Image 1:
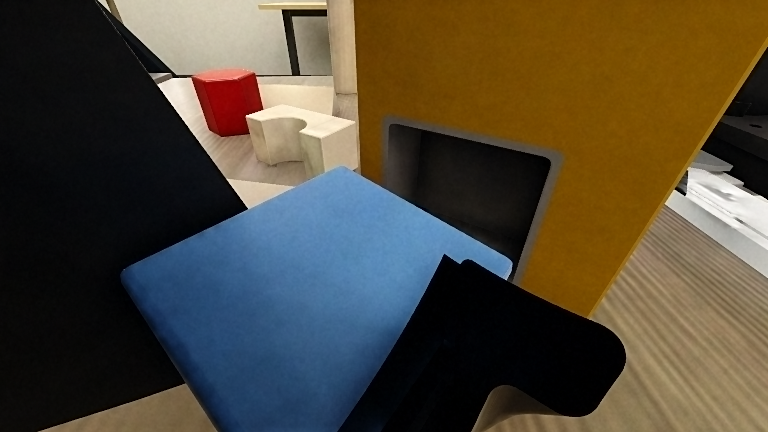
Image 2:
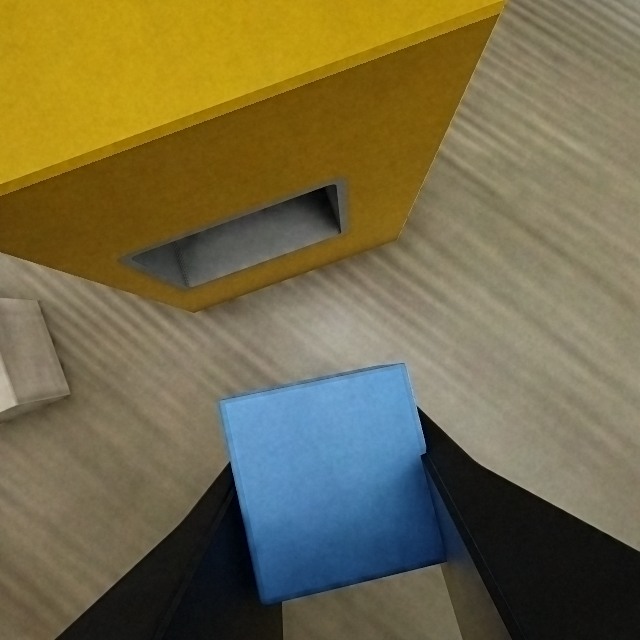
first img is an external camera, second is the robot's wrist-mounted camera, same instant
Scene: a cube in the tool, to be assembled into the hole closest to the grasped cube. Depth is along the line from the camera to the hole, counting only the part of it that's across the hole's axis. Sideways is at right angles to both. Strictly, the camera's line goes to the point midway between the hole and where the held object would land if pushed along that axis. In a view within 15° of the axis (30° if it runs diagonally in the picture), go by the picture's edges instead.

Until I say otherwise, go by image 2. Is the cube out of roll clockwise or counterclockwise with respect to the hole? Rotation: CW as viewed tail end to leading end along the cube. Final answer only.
clockwise

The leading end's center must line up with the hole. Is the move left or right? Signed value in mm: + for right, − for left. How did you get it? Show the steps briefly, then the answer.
Leading end at (310, 379), hole at (252, 243)
Gap along the axis ≈ 27.9 mm
Pushed straight in, it lands at (260, 235)
Its miss has a component of 10.0 px right
Scale that way ≈ 5.36 px/mm
Offset = 10.0 / 5.36 = 1.9 mm
Final answer: -1.9

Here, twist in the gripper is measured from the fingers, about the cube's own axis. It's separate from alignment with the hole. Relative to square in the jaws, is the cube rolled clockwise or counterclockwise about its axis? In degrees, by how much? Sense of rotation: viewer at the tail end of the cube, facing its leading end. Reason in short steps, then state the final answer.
Across its leading end, its midline runs from (227, 396) to (392, 363)
Square in the fingers, that would run from (229, 396) to (394, 363)
So it's rolled about 9° clockwise
Final answer: 9 deg clockwise

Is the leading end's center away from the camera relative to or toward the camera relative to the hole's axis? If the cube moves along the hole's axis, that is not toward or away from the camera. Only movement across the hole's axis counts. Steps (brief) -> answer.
Image 2: leading end at (310, 379), hole at (252, 243)
Image 1: leading end at (402, 271), hole at (451, 205)
Let g be the gap along the axis, d the offset away from image 2's camera, and s the offset to the right in image 2
s ≈ 1.9 mm
In image 2 it looks 25.9 mm out along the axis: 0.96 g + 0.27 d = 25.9
In image 1 it looks 13.4 mm out along the axis: 0.6 g + 0.75 d - 0.27 s = 13.4
Solving: g = 28.1 mm, d = -3.9 mm
Final answer: toward
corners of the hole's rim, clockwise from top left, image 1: (387, 121), (557, 159), (510, 284), (386, 234)
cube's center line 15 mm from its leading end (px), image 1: (333, 332)
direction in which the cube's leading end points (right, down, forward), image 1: [0.65, -0.44, 0.62]
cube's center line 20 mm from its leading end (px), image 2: (333, 492)
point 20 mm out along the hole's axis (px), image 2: (286, 342)
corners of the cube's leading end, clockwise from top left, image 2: (214, 400), (236, 393), (379, 364), (410, 361)
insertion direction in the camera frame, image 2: [-0.33, -0.94, 0.09]
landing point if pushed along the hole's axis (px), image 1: (462, 195)

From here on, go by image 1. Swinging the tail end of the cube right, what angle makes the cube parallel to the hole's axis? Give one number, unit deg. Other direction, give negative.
8

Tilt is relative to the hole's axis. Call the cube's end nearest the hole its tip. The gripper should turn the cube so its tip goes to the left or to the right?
So the tip goes to the left.
